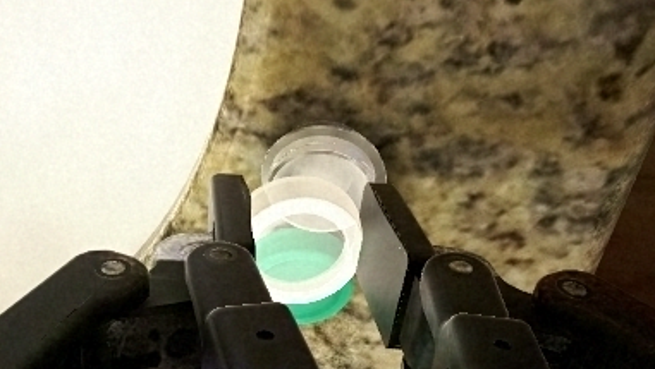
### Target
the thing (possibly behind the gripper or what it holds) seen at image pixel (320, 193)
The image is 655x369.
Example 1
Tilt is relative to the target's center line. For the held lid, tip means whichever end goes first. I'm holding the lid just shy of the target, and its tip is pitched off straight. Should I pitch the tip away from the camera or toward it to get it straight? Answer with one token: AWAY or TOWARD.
TOWARD
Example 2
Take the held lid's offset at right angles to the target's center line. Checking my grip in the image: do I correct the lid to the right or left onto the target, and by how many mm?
Right, 5 mm
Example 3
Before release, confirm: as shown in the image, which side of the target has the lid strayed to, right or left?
Left
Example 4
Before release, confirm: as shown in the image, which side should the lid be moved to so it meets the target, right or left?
Right
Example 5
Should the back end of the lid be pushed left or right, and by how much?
Left, 11°
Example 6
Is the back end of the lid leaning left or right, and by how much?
Right, 11°
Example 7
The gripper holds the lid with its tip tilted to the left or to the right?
The tip is tilted to the left.
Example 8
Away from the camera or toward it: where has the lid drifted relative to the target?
Away from it
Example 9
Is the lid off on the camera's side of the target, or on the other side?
the other side
